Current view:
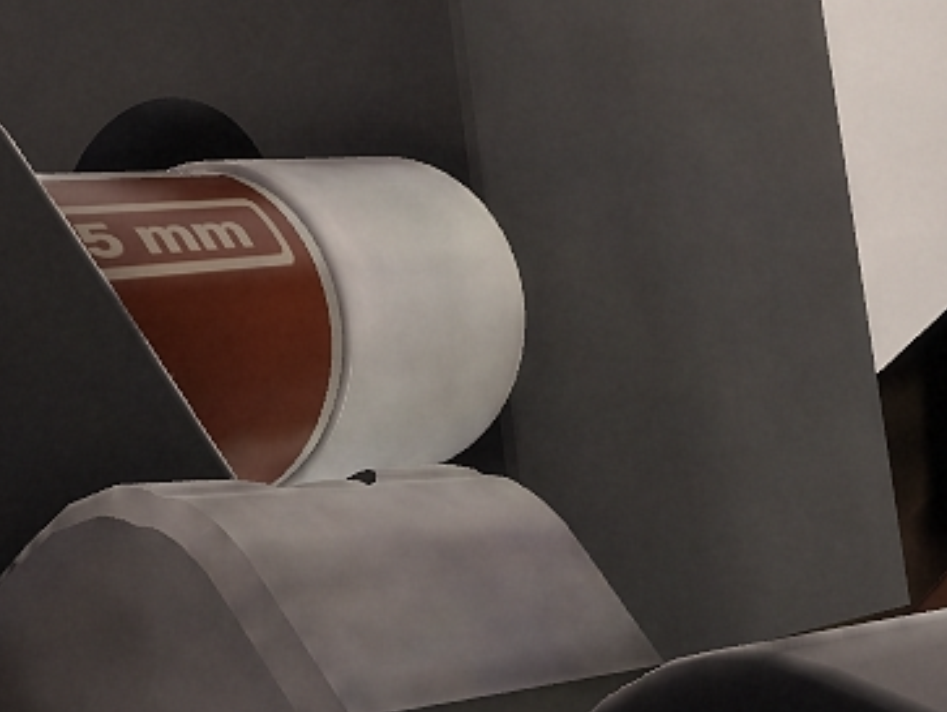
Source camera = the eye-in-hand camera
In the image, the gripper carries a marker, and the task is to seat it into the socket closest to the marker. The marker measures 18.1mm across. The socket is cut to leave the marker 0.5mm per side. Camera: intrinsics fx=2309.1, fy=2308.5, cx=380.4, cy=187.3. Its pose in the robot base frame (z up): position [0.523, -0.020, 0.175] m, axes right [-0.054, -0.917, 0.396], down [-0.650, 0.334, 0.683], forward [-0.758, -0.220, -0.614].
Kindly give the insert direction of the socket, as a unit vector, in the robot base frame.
[-0.68, -0.70, -0.23]
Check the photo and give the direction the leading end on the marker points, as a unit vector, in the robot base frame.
[-0.64, -0.71, -0.30]
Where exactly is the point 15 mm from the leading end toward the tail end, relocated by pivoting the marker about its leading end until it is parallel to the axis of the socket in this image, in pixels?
[226, 313]
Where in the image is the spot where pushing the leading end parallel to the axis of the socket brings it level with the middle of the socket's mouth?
[416, 313]
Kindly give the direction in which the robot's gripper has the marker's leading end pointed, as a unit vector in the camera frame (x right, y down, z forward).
[0.56, -0.02, 0.82]
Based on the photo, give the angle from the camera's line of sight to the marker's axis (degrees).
34°
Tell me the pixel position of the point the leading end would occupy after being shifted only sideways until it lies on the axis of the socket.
[140, 246]
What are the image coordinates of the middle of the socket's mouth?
[165, 247]
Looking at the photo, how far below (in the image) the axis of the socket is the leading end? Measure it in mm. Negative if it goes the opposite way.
3.7
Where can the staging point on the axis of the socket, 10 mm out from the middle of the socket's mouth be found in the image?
[55, 243]
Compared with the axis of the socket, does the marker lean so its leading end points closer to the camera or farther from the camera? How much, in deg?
farther, 1°
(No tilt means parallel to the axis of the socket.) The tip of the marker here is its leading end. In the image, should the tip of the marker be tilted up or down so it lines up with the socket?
down
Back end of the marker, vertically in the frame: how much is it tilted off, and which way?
4°, down
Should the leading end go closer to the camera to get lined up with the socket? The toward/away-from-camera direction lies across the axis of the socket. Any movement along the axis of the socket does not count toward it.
no
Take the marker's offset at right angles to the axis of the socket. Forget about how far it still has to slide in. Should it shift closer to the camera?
No
